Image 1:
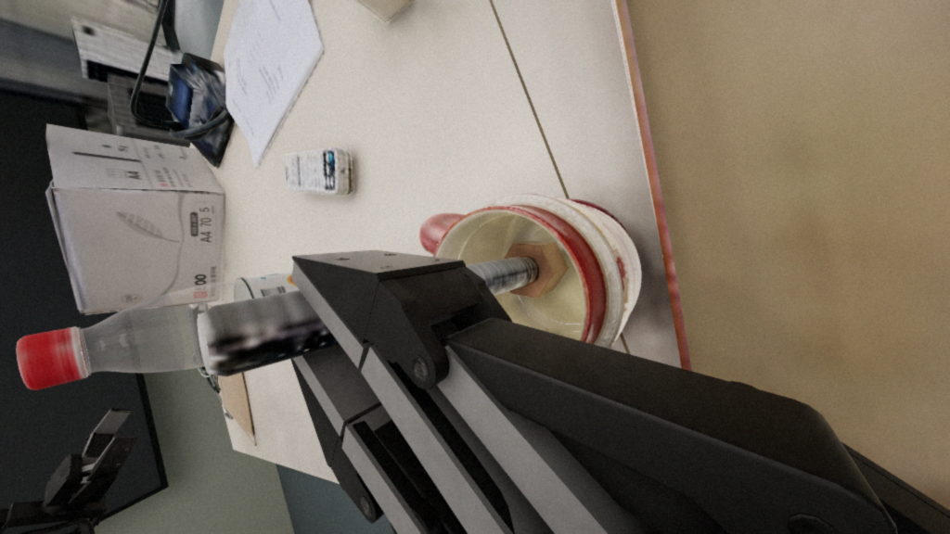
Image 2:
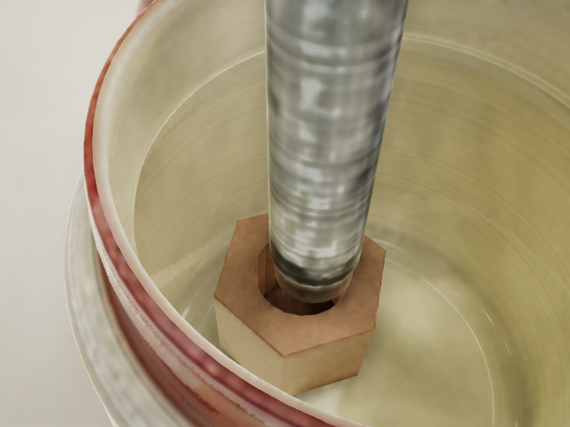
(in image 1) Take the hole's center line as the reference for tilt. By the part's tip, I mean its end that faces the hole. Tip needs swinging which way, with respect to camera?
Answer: Away from the camera.

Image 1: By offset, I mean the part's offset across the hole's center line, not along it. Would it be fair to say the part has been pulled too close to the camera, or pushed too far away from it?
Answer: pulled

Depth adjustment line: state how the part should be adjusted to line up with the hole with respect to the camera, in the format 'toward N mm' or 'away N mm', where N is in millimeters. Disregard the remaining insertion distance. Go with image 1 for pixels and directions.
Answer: away 2 mm

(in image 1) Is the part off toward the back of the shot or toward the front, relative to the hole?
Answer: Toward the front

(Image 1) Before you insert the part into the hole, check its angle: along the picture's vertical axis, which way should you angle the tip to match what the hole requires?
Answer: Up

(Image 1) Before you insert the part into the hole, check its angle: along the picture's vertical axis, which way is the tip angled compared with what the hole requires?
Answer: Down
